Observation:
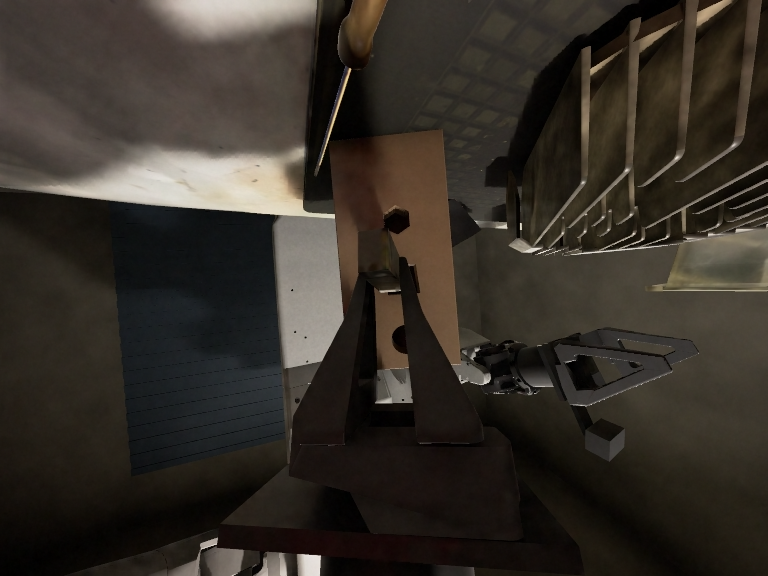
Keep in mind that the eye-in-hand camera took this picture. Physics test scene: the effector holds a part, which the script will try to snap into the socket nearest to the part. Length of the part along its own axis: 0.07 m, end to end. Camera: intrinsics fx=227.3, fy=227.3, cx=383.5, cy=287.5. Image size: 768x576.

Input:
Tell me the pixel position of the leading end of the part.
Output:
[391, 280]

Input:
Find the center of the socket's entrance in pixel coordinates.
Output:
[401, 279]

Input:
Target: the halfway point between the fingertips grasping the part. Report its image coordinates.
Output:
[384, 263]

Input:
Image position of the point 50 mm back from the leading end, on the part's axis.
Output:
[379, 262]

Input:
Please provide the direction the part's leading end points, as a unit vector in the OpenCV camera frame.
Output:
[0.15, 0.14, 0.98]

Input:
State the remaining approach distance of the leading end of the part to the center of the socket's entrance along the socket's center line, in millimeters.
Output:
Can't tell exactly from nearly end-on: probably 0 to 14 mm. A look from the side would settle it.

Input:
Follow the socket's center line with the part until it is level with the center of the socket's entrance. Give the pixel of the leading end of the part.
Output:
[391, 280]

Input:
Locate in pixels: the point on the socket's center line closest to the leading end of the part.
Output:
[401, 279]

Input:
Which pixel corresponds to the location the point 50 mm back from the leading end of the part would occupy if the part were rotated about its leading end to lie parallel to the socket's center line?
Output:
[391, 277]

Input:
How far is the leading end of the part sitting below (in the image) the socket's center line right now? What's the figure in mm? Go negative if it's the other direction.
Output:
0.4

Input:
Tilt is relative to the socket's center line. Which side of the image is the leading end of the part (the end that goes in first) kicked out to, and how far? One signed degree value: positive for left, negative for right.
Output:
-7°

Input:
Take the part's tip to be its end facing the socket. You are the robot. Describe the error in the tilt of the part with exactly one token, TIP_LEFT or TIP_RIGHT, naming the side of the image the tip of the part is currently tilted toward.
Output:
TIP_RIGHT

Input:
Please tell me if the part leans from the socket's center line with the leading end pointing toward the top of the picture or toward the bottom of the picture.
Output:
down

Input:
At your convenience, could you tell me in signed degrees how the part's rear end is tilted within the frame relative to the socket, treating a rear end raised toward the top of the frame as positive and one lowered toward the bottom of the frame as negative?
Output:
+9°

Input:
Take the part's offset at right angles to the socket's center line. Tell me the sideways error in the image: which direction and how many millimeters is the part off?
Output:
Left, 6.7 mm

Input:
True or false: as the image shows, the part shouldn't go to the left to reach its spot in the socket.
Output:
True
